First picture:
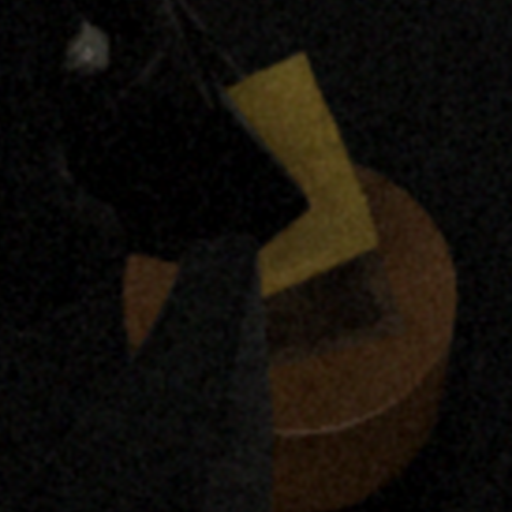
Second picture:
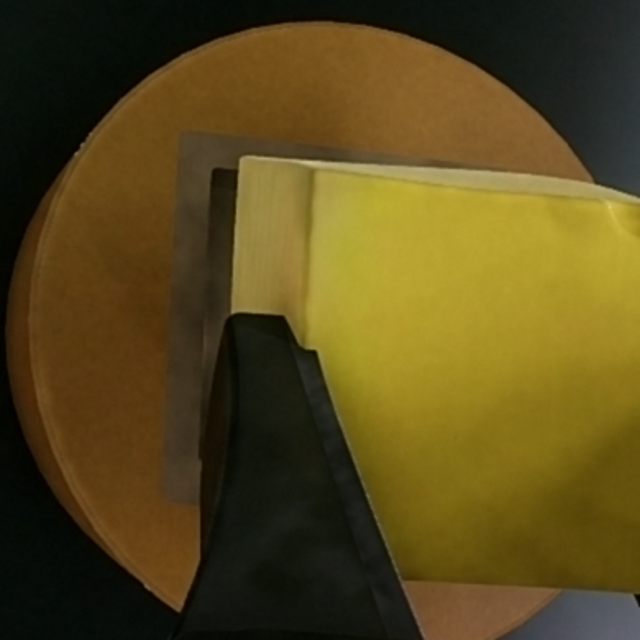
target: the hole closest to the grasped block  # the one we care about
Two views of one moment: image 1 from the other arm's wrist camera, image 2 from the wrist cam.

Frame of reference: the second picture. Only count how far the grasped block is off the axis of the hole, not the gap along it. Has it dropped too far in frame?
No
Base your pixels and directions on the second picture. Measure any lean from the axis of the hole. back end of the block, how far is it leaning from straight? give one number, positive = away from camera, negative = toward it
-7°
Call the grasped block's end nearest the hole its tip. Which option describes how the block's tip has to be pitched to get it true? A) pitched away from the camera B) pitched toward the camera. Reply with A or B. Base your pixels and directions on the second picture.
B
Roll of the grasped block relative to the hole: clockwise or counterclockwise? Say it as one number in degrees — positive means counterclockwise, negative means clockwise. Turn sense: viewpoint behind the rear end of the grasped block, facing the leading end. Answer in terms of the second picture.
2
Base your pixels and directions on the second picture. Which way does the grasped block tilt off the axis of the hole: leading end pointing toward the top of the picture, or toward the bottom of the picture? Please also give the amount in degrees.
12° up
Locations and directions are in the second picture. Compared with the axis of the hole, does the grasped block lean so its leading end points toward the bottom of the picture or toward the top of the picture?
Up
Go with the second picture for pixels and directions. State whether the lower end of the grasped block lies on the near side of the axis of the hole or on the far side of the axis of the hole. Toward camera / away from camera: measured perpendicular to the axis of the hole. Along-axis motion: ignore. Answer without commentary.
Near side
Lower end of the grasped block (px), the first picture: (289, 224)
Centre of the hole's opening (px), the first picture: (290, 277)
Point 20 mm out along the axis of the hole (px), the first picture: (291, 225)
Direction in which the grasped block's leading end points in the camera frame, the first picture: [0.23, 0.76, 0.61]
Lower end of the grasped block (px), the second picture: (379, 315)
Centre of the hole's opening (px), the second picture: (345, 325)
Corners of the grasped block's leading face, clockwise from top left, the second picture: (237, 155), (536, 172), (523, 477), (222, 459)
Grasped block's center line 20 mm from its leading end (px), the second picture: (438, 354)
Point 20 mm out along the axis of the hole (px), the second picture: (407, 318)
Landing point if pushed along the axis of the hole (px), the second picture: (328, 322)
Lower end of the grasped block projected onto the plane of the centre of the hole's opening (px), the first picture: (288, 269)
